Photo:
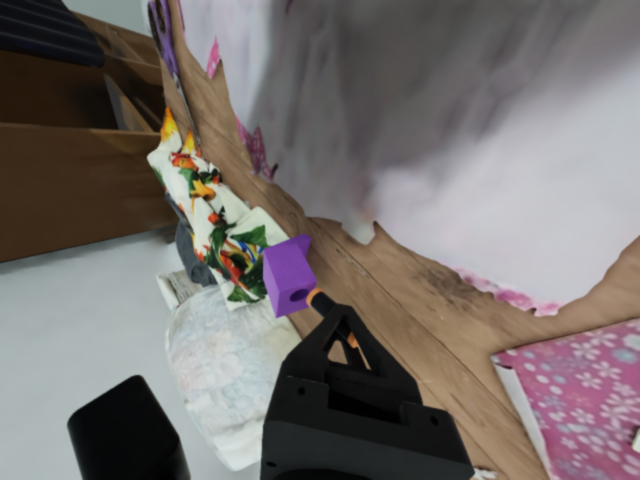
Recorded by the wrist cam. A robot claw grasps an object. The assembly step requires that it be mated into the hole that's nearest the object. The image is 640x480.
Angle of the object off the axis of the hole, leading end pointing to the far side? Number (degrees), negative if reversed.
+8

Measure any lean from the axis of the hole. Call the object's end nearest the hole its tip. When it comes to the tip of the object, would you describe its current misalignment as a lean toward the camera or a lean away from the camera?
Away

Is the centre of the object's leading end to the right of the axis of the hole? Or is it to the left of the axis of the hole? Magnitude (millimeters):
Right, 12.0 mm

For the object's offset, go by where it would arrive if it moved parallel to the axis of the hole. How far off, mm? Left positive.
-12.0 mm

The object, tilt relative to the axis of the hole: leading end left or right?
Left

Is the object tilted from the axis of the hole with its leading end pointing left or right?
Left

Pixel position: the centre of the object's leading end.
[313, 295]

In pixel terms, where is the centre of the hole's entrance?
[299, 295]

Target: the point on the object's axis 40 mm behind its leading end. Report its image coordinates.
[344, 323]

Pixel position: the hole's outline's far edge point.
[301, 299]

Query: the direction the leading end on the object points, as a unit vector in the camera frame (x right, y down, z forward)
[-0.67, -0.39, 0.63]

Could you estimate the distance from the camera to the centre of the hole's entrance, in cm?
19.5 cm

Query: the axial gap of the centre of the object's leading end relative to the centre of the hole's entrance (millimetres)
5.6 mm

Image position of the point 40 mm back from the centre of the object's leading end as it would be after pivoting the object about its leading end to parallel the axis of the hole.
[333, 335]

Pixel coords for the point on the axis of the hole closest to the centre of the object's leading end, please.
[301, 300]

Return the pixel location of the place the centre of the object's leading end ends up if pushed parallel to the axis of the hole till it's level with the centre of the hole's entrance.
[311, 291]
